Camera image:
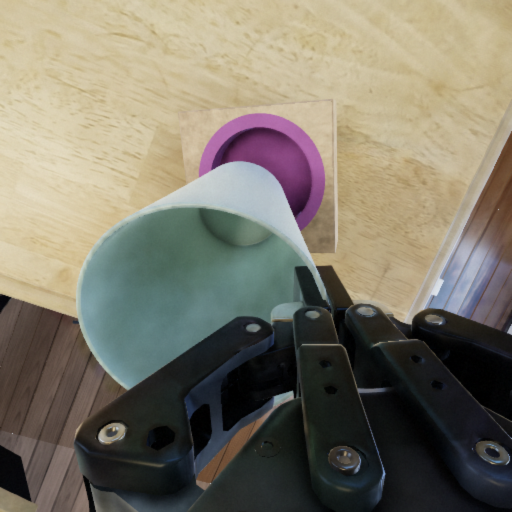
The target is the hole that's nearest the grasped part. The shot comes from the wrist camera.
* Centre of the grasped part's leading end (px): (241, 205)
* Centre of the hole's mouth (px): (259, 181)
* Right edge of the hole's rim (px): (311, 183)
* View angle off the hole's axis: 15°
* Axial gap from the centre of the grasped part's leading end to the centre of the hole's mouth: 6.7 mm
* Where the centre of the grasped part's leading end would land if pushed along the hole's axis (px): (244, 203)
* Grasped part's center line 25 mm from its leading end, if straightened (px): (229, 214)
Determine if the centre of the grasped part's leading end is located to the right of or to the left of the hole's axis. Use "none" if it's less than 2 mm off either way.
Left
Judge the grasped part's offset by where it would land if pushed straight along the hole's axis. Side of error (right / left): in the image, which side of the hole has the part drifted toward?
Left
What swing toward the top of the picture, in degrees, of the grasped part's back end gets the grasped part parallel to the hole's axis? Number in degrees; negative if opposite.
7
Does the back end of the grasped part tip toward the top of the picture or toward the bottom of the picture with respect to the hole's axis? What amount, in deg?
7° down
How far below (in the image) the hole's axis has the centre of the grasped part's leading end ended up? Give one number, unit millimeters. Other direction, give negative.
14.3
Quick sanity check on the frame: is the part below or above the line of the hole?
Below
